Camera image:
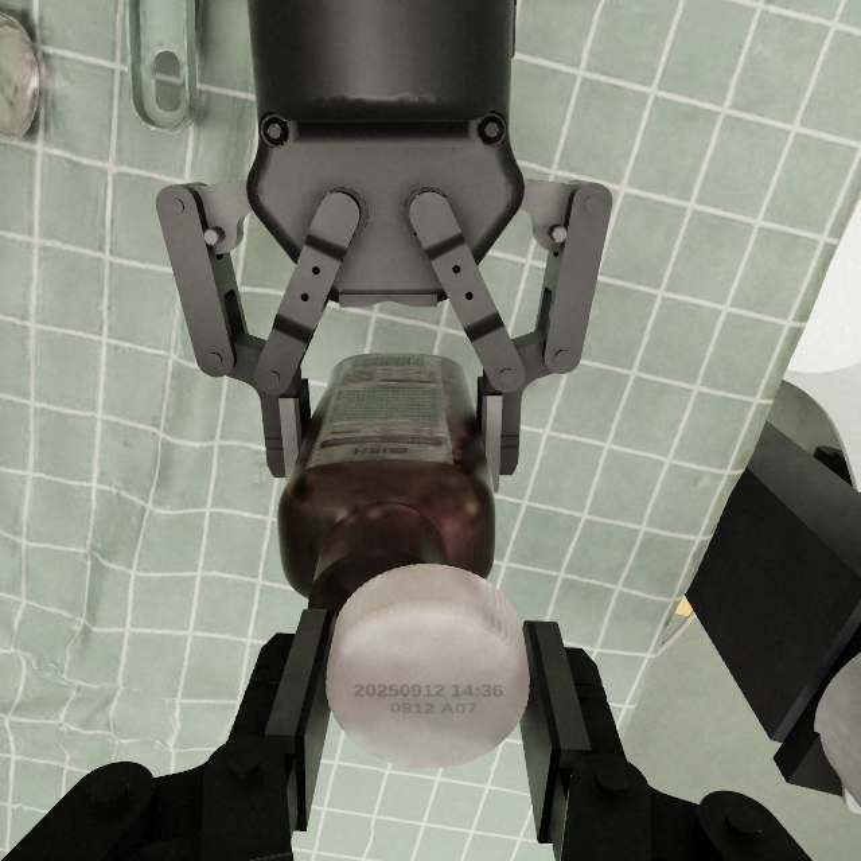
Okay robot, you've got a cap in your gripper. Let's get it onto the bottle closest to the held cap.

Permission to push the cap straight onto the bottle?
Not yet. Shift the cap 11.2 mm left and 2.6 mm to the far side. Then guide it straight on.
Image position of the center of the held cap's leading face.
[428, 644]
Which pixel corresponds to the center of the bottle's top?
[380, 611]
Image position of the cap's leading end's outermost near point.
[432, 562]
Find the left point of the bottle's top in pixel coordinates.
[307, 609]
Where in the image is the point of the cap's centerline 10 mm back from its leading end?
[427, 676]
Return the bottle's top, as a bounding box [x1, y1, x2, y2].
[308, 548, 452, 669]
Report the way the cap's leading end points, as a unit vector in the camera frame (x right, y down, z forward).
[0.01, -0.37, 0.93]
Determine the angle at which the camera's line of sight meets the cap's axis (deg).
38
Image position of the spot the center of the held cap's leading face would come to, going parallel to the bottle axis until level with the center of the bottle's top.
[427, 604]
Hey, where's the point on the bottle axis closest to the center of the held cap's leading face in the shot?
[376, 652]
